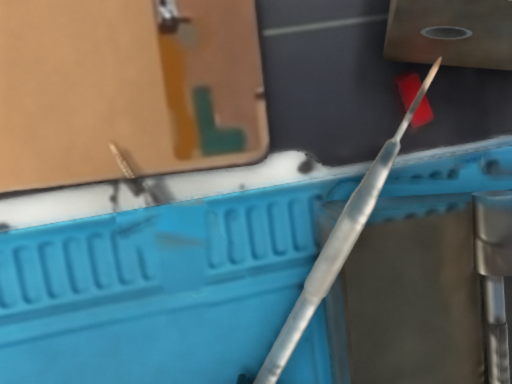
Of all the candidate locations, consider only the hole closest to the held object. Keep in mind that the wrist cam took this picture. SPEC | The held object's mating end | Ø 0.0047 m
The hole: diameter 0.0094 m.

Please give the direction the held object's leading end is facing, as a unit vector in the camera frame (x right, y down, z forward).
[0.43, -0.88, -0.18]
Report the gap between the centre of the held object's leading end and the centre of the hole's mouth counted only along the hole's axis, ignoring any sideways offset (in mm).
4.0
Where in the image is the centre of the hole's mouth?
(445, 33)
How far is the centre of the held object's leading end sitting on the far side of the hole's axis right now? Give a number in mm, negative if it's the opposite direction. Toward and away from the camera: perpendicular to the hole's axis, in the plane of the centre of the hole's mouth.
7.7
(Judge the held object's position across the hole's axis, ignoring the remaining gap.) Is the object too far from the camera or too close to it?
Too far from the camera, by 7.7 mm.
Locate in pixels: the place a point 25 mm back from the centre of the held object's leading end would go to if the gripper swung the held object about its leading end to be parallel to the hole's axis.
(426, 153)
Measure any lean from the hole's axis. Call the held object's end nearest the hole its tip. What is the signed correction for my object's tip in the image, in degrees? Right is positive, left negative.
-20°
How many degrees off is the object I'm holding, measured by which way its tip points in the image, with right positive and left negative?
20°
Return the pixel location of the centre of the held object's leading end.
(441, 56)
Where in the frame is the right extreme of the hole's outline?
(467, 33)
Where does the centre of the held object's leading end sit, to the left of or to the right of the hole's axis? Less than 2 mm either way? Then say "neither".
neither
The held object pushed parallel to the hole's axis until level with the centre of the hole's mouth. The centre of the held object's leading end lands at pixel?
(443, 41)
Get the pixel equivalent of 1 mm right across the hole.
4.4
